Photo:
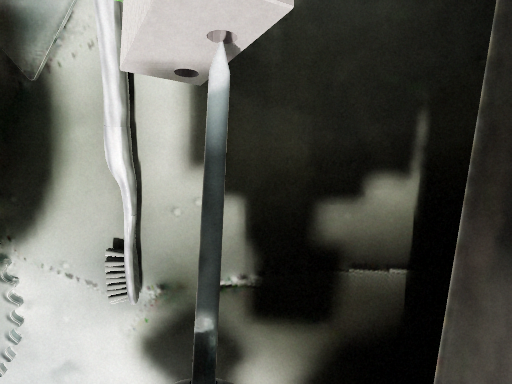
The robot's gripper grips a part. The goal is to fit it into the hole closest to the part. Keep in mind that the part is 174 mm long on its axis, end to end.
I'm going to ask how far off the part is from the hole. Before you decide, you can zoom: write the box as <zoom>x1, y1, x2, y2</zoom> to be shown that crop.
<zoom>130, 0, 320, 190</zoom>
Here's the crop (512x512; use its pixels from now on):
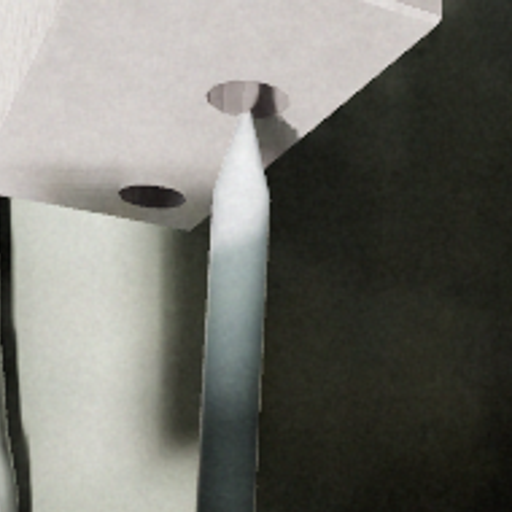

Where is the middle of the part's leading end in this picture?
(245, 115)

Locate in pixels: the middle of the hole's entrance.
(248, 99)

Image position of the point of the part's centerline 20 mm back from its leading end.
(236, 321)

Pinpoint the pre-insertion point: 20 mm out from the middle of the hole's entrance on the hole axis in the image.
(240, 305)

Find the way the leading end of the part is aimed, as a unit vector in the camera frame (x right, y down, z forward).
[0.03, -0.98, 0.18]

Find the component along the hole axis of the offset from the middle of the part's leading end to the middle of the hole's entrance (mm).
3.1

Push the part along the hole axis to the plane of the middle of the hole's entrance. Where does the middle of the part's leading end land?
(246, 82)

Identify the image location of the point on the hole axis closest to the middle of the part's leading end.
(247, 131)

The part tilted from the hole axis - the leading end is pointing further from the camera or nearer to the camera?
Further

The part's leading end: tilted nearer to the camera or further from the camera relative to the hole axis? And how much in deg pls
7° further

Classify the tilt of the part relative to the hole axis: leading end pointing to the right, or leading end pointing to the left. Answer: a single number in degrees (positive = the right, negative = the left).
0

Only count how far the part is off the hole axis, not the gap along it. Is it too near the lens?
Yes
